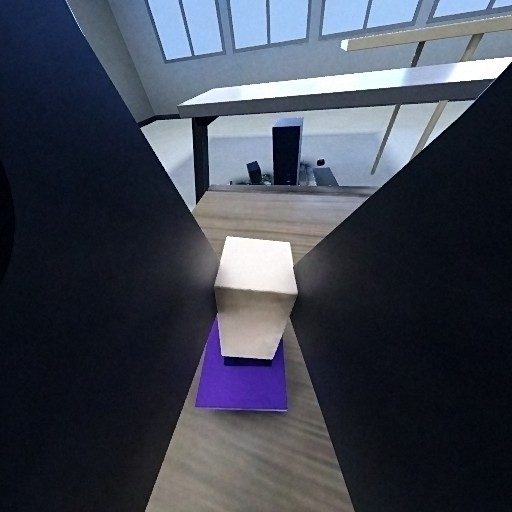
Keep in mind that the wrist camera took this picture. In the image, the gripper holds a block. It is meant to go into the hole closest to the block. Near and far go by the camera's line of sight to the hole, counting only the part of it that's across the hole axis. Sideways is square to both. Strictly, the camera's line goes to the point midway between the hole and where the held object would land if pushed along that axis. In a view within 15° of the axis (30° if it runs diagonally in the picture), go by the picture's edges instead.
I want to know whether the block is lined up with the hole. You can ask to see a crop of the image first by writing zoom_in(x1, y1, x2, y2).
zoom_in(160, 190, 350, 380)
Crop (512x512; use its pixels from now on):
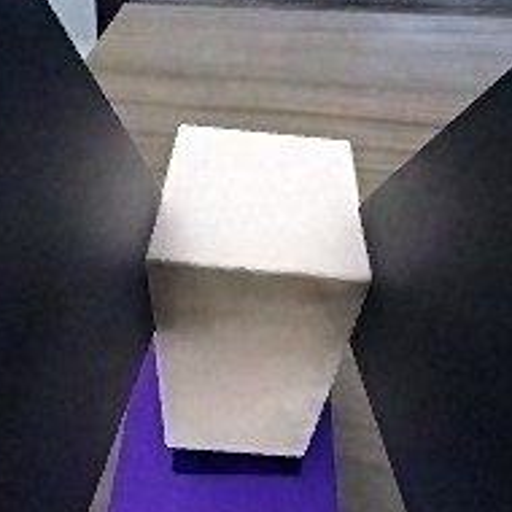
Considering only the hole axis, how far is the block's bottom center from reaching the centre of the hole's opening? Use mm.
15.1 mm
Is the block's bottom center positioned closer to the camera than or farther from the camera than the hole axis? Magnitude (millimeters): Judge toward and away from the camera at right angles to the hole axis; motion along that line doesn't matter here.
1.0 mm closer
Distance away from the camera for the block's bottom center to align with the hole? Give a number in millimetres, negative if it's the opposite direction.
1.0
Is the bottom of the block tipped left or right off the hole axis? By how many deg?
13 degrees left
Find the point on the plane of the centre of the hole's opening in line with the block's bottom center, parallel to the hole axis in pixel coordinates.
(247, 406)
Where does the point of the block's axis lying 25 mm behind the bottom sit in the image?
(249, 328)
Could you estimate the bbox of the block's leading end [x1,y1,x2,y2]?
[165, 325, 304, 459]
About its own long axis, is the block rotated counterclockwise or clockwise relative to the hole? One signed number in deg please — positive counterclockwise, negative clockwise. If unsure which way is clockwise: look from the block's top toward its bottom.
-1
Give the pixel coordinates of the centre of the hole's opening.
(238, 406)
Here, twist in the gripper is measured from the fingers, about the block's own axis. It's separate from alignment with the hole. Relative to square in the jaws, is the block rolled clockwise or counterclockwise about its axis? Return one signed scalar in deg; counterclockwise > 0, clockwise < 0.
-2
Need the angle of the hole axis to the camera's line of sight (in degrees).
18
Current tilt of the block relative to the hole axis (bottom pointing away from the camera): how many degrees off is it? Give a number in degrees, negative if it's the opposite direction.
-1
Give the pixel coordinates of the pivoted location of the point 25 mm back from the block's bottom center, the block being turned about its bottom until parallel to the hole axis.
(223, 342)
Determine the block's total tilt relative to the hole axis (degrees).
13
